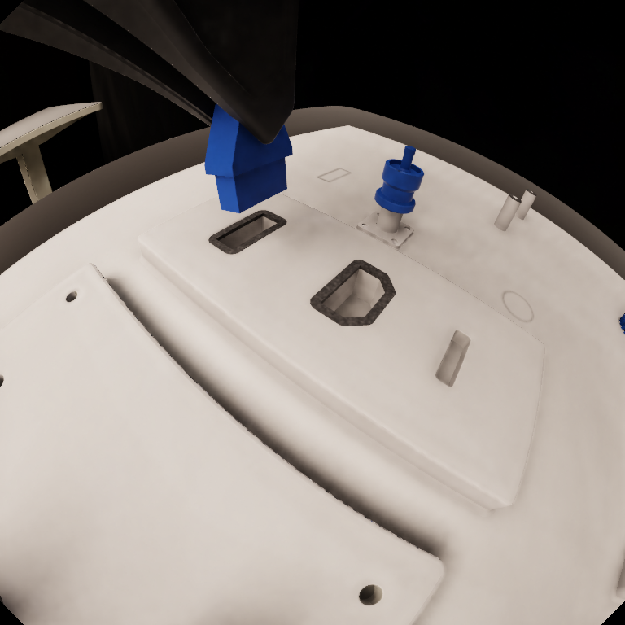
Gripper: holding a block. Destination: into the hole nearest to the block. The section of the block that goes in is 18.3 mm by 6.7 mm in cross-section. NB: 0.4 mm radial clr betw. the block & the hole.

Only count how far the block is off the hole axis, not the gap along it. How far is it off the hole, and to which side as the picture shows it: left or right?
1.9 mm to the right
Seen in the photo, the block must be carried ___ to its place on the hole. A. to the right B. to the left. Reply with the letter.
B
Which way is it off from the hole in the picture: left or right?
Right
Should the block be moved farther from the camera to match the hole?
Yes
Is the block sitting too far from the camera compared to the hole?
No
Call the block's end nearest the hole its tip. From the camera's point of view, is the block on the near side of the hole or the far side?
The near side.
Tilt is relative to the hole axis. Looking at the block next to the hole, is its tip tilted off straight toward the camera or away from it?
Its tip is tilted off toward the camera.
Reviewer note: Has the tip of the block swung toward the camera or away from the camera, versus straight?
The tip has swung 7.7° toward the camera.
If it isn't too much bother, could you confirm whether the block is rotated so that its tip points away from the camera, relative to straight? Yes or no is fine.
No
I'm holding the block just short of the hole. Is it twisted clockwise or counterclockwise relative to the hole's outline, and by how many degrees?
Counterclockwise, 3.7 degrees.
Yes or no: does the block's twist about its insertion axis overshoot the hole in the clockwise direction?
No
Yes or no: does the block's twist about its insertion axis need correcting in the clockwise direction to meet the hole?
Yes
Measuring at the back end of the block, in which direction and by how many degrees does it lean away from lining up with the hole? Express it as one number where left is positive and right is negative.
+7.0°
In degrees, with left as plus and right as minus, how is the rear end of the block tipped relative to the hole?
+7.0°
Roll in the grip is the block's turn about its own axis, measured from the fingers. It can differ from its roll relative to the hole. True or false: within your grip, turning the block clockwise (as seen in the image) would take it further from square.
False
